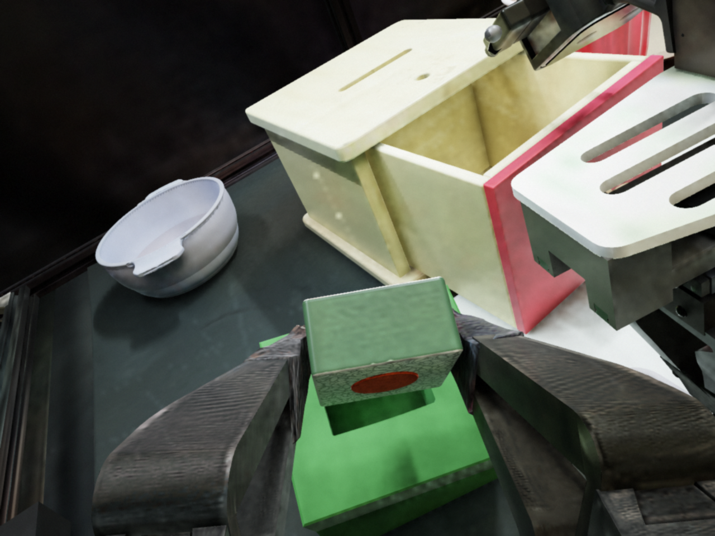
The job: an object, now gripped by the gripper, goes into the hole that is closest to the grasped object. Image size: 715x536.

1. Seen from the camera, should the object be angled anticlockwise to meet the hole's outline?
Yes

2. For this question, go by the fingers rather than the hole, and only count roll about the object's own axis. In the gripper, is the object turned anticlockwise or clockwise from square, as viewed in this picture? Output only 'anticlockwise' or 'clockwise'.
anticlockwise

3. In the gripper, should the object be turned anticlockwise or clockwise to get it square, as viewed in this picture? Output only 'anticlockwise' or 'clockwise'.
clockwise

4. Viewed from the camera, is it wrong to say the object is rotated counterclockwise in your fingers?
No

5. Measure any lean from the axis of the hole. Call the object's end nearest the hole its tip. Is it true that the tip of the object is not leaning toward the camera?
Yes

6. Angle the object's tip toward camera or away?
toward
